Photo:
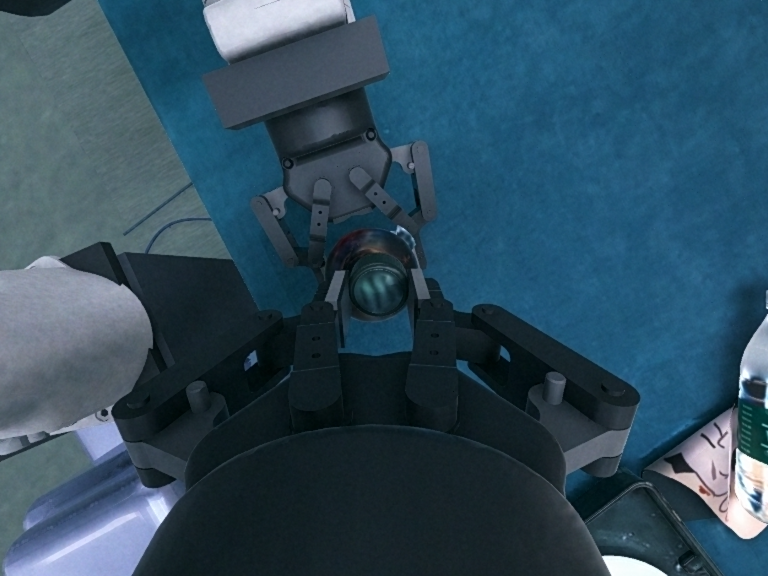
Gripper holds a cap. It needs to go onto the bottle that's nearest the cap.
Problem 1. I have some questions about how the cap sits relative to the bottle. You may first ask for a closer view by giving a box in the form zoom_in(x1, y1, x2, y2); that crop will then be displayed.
zoom_in(290, 220, 420, 350)
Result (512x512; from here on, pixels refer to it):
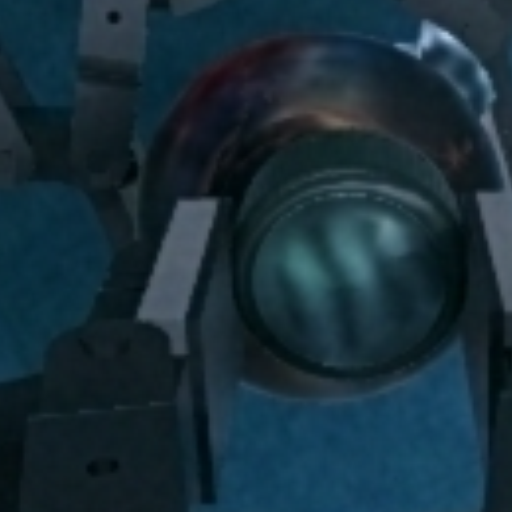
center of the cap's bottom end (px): (349, 229)
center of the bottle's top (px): (306, 224)
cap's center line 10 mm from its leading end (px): (349, 262)
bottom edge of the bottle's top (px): (306, 315)
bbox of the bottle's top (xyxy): [216, 134, 396, 314]
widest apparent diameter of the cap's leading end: 220 px
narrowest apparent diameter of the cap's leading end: 200 px
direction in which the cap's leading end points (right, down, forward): [-0.01, -0.43, 0.90]
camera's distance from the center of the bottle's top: 19.9 cm
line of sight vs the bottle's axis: 3°
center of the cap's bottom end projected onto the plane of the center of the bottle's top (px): (351, 227)
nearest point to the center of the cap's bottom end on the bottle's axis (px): (301, 226)

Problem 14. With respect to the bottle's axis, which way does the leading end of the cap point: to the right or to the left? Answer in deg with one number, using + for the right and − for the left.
-1

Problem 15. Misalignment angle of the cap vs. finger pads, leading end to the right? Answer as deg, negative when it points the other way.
0

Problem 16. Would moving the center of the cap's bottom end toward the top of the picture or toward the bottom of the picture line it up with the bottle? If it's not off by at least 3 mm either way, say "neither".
neither

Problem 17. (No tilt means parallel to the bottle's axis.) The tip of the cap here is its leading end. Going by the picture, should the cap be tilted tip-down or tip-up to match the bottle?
tip-down

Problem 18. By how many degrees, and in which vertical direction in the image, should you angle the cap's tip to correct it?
23° down
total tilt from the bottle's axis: 23°
